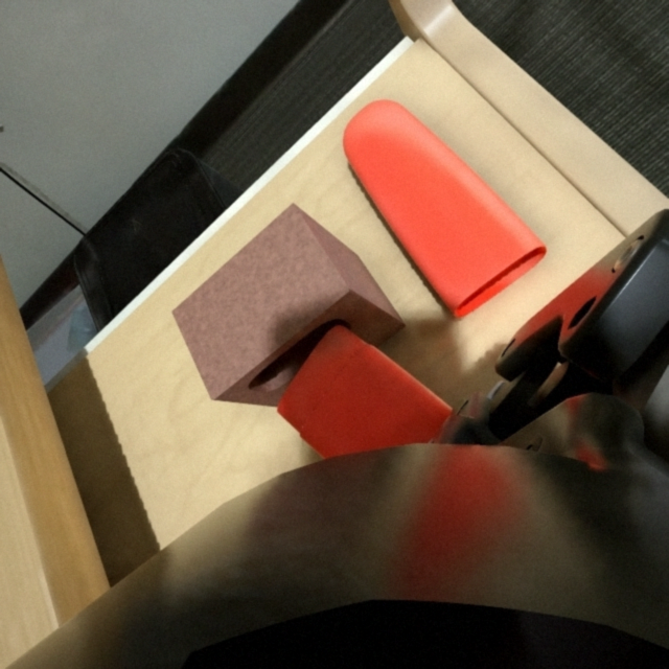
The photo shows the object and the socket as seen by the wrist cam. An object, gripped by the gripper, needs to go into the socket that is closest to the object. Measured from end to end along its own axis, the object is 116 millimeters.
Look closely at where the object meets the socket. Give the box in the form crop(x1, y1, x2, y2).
crop(150, 280, 420, 550)
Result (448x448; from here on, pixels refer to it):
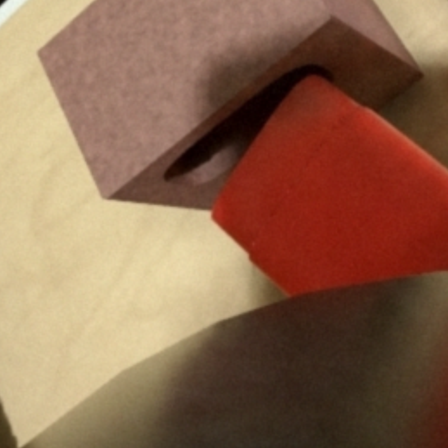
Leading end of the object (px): (268, 148)
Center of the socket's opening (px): (249, 128)
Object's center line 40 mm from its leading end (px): (403, 263)
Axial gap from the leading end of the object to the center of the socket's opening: 6.8 mm
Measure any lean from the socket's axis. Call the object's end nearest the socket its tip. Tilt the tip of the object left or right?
Right
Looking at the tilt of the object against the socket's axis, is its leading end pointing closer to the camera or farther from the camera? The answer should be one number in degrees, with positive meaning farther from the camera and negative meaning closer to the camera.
+3
